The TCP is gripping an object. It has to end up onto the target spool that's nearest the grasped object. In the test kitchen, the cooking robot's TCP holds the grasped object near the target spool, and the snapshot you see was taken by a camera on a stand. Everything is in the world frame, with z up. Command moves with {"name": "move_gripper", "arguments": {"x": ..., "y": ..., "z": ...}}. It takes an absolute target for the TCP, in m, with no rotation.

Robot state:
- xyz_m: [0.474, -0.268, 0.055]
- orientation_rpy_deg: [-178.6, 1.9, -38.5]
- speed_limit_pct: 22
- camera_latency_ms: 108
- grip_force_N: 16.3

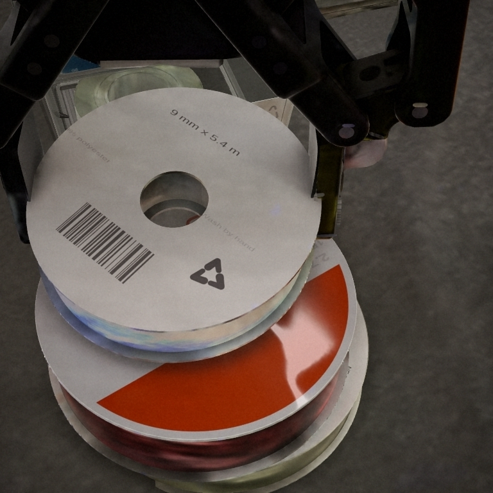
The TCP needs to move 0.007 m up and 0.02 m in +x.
{"name": "move_gripper", "arguments": {"x": 0.494, "y": -0.268, "z": 0.062}}
